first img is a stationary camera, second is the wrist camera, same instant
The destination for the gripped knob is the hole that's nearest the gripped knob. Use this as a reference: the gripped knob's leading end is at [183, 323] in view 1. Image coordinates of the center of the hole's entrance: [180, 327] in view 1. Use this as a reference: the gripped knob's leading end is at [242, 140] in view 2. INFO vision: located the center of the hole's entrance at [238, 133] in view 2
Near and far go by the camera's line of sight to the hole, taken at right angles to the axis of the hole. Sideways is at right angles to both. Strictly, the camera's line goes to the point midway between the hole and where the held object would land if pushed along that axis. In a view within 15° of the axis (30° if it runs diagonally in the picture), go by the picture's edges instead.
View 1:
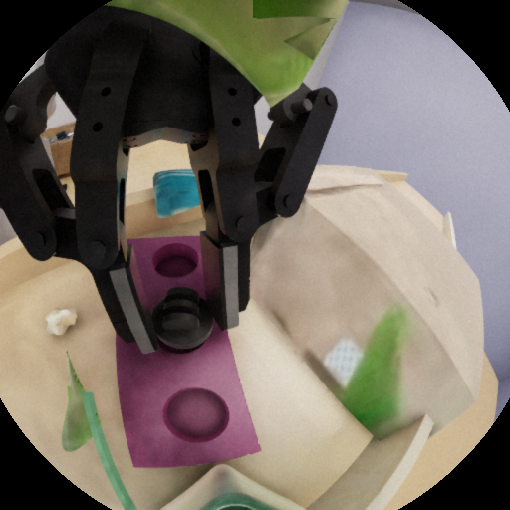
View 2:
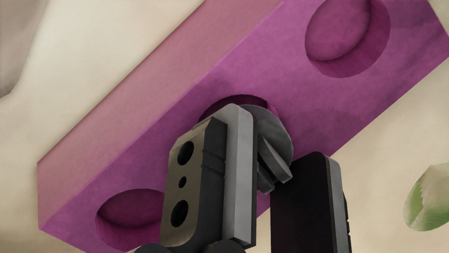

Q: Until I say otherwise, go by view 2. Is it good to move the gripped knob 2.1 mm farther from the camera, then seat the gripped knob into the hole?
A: No. Swing the gripped knob's back end 3° right, pivoting on its leading end. Then make that move, and guide it straight in.
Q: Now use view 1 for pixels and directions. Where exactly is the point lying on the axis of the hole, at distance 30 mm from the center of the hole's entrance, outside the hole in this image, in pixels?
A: [174, 301]
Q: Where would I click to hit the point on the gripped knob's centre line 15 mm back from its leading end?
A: [181, 309]
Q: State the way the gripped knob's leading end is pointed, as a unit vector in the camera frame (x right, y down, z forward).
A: [-0.23, 0.69, 0.69]
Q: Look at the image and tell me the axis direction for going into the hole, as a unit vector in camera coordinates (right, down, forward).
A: [-0.24, 0.64, 0.73]
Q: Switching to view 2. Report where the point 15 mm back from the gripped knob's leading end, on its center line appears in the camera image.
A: [256, 172]
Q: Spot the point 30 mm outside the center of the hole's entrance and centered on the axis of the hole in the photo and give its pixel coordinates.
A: [273, 195]
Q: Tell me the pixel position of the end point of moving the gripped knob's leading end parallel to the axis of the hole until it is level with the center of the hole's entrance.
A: [235, 129]
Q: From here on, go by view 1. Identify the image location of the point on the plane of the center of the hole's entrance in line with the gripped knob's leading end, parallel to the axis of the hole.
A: [184, 328]
